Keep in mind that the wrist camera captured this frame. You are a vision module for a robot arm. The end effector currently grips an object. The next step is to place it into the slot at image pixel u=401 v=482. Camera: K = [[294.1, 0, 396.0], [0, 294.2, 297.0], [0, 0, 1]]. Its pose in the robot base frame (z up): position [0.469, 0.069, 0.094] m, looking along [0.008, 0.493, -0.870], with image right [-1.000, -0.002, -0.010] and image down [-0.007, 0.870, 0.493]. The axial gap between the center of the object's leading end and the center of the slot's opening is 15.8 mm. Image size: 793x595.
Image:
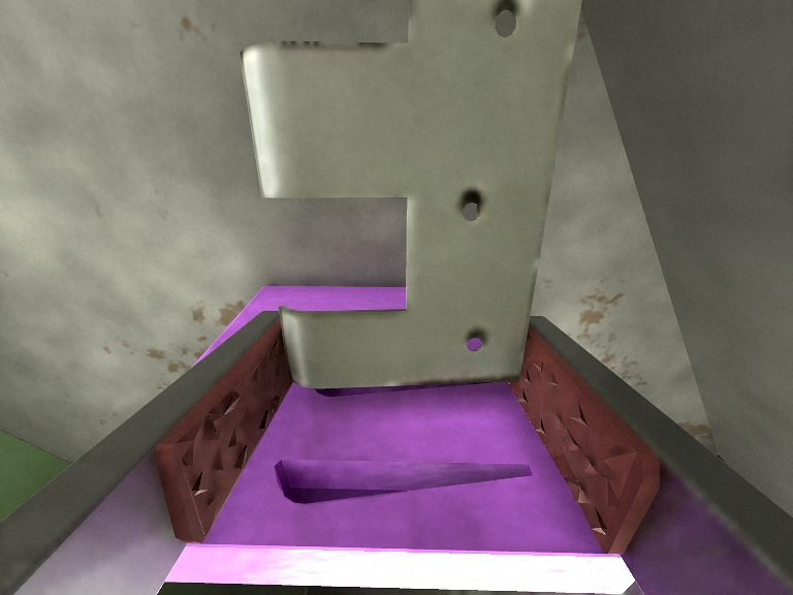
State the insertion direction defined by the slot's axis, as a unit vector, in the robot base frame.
[0.00, 1.00, 0.00]

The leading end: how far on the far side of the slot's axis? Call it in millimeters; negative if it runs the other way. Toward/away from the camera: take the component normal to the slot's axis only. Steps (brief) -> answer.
Leading end at [403, 383], slot at [401, 482]
Gap along the axis ≈ 15.8 mm
Pushed straight in, it lands at [402, 429]
Its miss has a component of 52.6 px further from the camera
Scale that way ≈ 4.19 px/mm
Offset = 52.6 / 4.19 = 12.6 mm
So: 12.6

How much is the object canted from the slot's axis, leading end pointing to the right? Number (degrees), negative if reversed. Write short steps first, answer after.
Leading end at [403, 383]
50 mm back along its center line: [404, 123]
If it were straight, that would be at [407, 116]
The difference has a component of 3.9 px to the left
At about 6.7 px/mm, that's 3.9 / 6.7 = 0.6 mm
Its back end leans asin(0.6 / 50) = 1° that way, so its leading end points to the right
So: 1

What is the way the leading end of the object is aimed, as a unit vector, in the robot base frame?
[-0.01, 0.99, 0.17]

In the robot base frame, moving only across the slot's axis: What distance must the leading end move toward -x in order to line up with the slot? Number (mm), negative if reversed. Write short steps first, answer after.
Move to the right ≈ 0.1 mm, along [-1.00, 0.00, 0.02]
Move further from the camera ≈ -12.6 mm, along [-0.02, 0.00, -1.00]
x: 0.1 × -1.0 + -12.6 × -0.02 = 0.2 mm
So: -0.2

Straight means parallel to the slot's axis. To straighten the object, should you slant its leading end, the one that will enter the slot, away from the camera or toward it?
away

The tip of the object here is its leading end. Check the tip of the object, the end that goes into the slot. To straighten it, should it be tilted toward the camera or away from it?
Away from it

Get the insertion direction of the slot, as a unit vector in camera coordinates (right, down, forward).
[0.00, 0.87, 0.49]

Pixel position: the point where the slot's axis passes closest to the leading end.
[402, 434]
